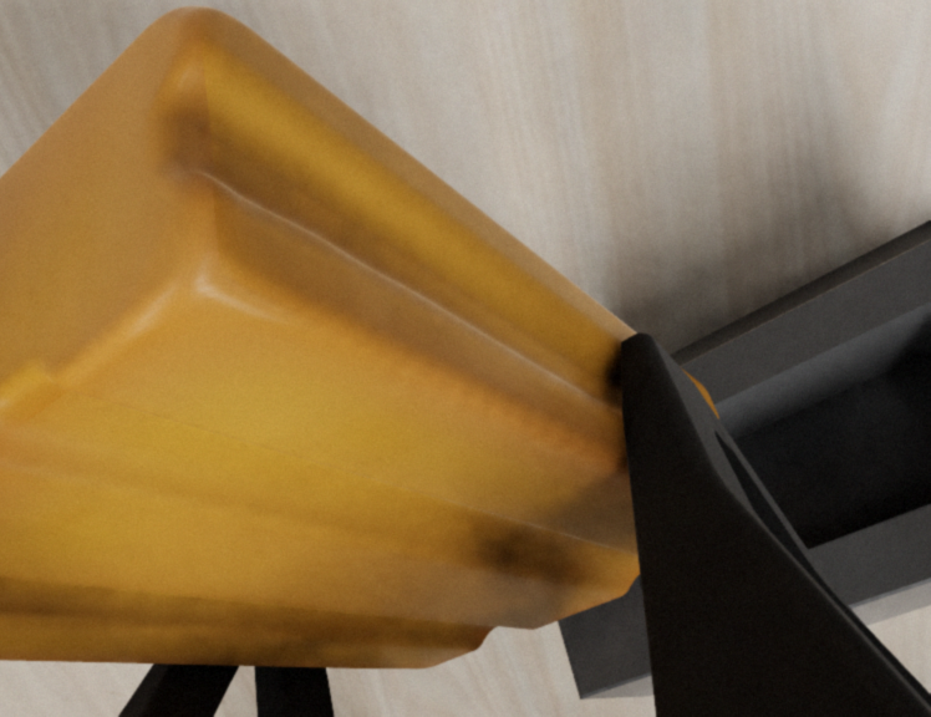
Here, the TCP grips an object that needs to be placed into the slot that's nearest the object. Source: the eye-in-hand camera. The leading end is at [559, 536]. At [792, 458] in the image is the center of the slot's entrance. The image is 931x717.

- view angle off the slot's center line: 18.1 degrees
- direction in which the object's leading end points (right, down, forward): [0.59, 0.31, 0.75]
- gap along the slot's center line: 34 mm
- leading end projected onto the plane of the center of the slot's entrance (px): [637, 557]
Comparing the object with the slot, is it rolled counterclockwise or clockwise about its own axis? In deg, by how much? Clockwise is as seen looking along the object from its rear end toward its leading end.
0.6 degrees clockwise
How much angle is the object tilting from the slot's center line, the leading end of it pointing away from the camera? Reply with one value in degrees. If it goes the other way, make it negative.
-0.4
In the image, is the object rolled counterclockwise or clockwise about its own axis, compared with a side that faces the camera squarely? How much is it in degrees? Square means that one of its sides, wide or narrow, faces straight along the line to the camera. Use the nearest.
34.5 degrees counterclockwise
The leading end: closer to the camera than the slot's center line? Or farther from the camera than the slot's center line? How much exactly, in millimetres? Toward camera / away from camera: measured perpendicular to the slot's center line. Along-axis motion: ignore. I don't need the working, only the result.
21 mm farther
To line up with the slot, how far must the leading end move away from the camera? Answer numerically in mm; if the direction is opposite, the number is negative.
-21
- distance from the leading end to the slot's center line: 38 mm
